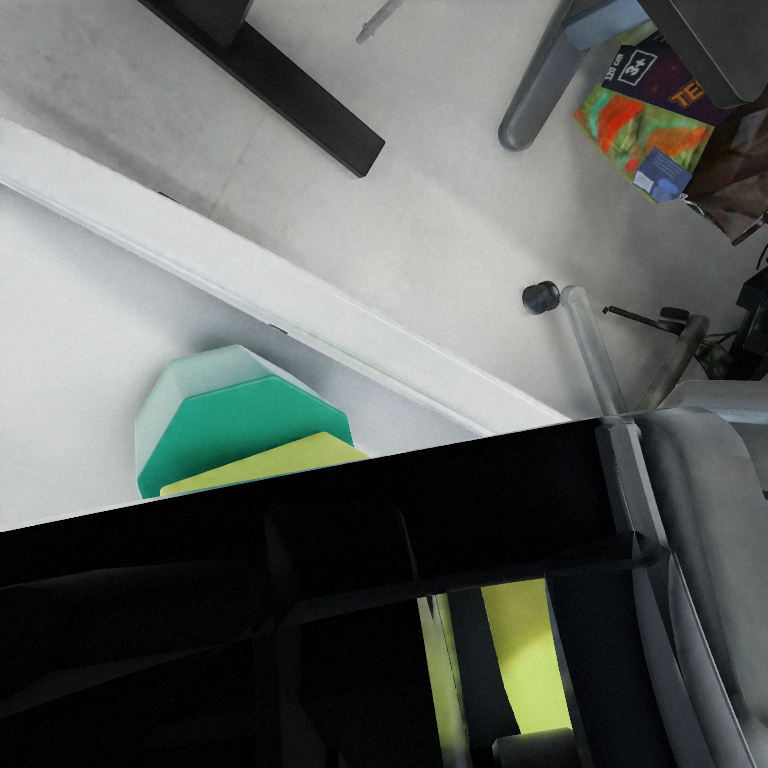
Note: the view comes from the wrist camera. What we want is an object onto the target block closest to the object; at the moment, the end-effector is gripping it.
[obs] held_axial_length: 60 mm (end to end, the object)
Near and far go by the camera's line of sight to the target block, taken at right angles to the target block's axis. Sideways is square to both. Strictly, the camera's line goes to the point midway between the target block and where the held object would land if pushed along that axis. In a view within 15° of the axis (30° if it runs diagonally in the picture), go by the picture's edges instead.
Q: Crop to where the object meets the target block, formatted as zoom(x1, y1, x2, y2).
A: zoom(130, 260, 580, 710)
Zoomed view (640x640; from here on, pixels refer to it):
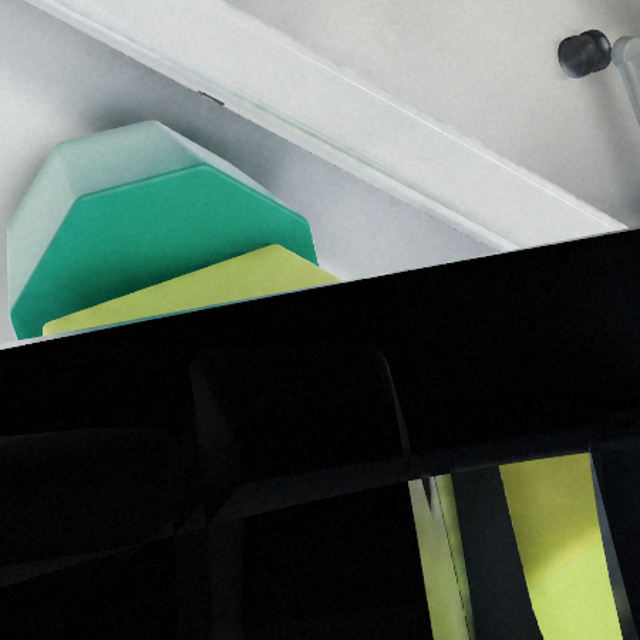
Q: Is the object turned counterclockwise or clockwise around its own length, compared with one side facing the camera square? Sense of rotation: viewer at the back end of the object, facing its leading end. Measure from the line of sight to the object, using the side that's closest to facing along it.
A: clockwise
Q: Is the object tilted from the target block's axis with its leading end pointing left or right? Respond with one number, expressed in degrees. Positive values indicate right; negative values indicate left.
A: -7.7
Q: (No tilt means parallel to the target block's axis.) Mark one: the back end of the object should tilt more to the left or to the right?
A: left
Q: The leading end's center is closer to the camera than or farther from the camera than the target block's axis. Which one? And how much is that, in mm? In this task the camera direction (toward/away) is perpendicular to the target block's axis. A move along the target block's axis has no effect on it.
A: 7 mm farther
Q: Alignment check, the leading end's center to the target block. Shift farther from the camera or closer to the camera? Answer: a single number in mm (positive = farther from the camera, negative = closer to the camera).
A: -7
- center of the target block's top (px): (182, 326)
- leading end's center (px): (192, 389)
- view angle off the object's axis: 31.7°
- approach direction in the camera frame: [-0.40, -0.20, 0.90]
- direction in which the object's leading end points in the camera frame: [-0.52, -0.17, 0.83]
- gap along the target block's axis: 3 mm
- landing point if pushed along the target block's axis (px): (188, 380)
